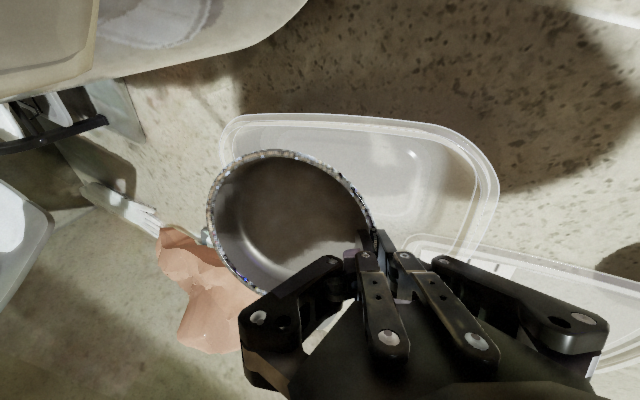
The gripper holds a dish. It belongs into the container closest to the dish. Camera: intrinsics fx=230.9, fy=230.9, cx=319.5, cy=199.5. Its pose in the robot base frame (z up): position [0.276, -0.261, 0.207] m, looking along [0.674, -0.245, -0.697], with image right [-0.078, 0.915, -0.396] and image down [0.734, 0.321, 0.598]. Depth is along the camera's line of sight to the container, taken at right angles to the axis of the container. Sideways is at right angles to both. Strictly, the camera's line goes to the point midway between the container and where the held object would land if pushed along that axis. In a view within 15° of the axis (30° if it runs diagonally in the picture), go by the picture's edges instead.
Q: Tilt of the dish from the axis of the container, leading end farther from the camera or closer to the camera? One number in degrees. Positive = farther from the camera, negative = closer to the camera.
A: 18.5
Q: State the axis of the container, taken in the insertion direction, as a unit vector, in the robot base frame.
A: [0.00, 0.00, -1.00]
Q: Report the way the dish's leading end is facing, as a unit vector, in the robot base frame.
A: [0.30, -0.11, -0.95]
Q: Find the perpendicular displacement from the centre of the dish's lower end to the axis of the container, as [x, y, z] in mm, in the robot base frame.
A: [-1.0, 15.3, 0.0]
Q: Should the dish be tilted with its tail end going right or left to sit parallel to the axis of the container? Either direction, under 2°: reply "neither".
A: neither
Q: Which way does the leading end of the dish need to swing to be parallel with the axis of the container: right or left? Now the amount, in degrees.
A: right, 0.3°
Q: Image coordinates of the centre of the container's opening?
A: (328, 204)
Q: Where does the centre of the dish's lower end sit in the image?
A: (297, 223)
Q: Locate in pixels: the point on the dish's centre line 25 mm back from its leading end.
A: (285, 239)
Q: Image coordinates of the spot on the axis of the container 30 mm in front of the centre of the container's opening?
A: (315, 226)
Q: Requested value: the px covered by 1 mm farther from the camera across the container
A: 0.8
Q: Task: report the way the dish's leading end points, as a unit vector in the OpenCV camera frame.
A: [0.25, -0.38, 0.89]
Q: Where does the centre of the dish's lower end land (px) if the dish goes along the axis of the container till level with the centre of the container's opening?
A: (313, 200)
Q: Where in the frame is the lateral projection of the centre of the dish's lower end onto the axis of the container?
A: (313, 229)
